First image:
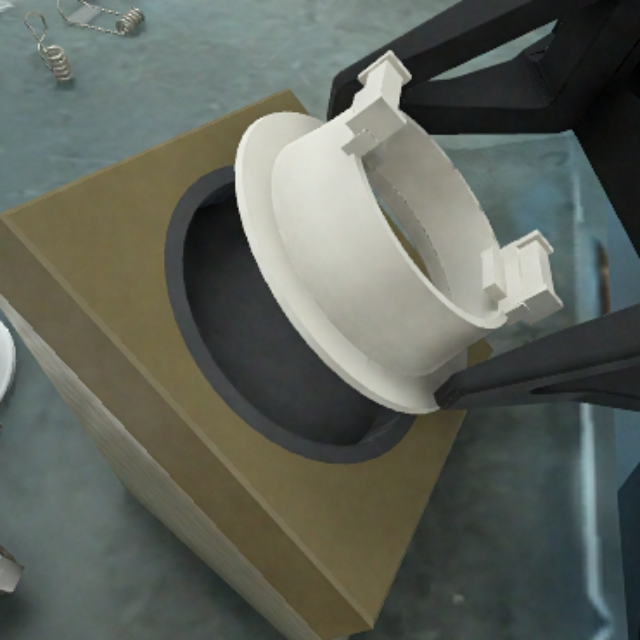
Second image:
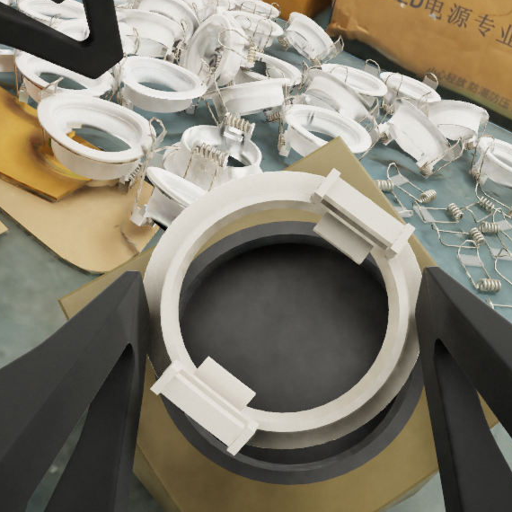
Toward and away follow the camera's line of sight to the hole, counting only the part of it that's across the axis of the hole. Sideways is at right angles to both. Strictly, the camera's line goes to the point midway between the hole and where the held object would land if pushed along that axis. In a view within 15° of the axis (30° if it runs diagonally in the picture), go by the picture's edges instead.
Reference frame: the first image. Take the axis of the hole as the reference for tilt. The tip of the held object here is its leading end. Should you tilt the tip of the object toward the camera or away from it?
away

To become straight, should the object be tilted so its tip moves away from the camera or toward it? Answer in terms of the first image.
It should be tilted so its tip moves away from the camera.

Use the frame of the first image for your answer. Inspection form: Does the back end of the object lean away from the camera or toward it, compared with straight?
The back end leans 7° away from the camera.

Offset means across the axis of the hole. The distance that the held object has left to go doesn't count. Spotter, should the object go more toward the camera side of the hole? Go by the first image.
No
